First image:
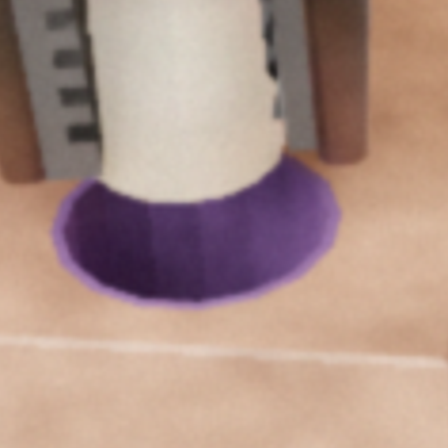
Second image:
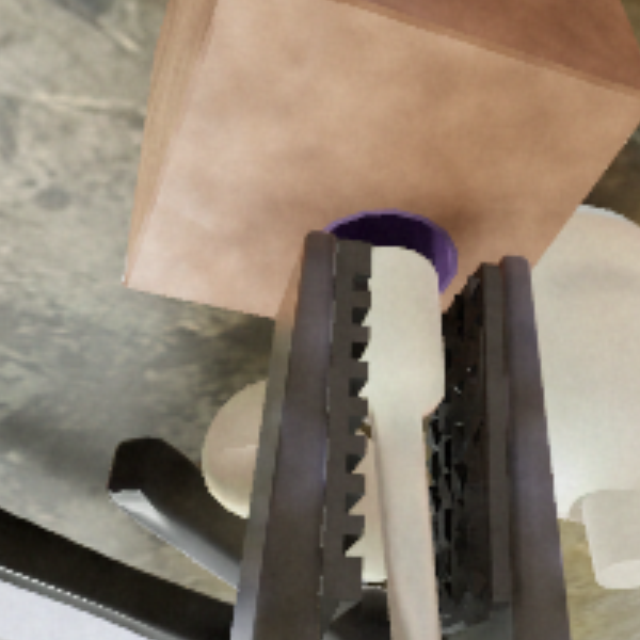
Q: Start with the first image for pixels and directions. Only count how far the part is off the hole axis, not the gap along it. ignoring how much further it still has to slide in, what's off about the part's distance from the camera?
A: it's too far
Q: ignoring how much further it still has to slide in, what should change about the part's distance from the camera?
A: make it closer
